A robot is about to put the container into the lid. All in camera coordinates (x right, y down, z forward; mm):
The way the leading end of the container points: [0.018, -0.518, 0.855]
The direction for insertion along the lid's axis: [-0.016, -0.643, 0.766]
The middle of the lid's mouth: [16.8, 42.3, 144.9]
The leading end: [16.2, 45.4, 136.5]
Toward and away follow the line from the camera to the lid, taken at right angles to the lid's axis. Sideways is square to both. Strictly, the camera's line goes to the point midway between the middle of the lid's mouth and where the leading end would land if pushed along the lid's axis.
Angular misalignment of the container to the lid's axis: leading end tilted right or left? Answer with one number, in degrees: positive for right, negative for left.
1
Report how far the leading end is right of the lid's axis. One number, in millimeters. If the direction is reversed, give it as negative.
-0.3
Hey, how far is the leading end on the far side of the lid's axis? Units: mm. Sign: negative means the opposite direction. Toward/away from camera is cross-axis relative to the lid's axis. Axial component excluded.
-3.1
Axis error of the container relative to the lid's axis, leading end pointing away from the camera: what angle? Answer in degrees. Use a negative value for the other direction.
9
